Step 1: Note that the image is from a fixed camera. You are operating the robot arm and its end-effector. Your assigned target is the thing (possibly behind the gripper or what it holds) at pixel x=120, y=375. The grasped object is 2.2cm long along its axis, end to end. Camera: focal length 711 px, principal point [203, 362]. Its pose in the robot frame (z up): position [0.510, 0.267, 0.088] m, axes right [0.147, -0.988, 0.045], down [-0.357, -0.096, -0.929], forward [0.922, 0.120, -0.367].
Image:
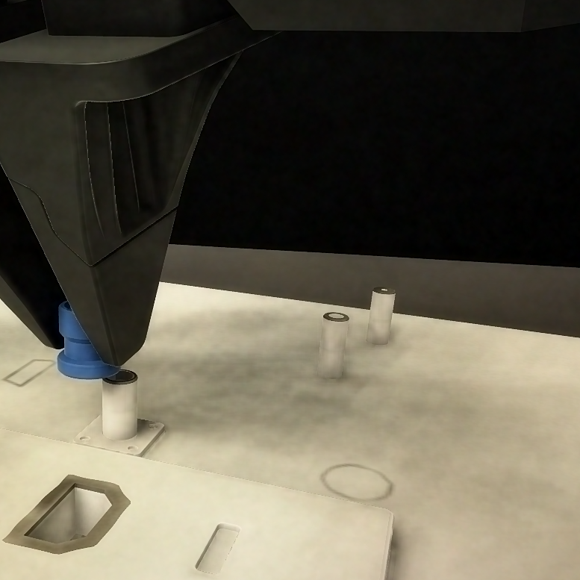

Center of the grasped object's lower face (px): [89, 368]
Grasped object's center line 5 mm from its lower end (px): [89, 348]
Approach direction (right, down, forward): [-0.05, 0.93, 0.37]
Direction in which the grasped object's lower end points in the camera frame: [-0.05, 0.94, 0.34]
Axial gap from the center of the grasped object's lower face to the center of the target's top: 3.1 mm
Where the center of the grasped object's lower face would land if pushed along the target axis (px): [89, 381]
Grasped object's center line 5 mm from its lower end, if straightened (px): [89, 348]

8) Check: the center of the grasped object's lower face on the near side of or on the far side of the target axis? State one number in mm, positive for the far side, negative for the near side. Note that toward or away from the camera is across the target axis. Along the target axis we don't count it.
-3.3

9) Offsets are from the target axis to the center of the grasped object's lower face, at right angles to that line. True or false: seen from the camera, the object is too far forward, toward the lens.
True

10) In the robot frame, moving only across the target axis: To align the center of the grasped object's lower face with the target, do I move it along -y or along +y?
-y

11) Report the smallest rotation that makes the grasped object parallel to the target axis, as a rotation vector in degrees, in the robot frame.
[0, -2, 0]

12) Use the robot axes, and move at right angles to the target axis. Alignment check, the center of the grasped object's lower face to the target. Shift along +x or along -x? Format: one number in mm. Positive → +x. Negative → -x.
+5.1

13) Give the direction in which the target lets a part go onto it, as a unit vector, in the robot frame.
[0.00, 0.00, -1.00]
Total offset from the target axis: 7.7 mm
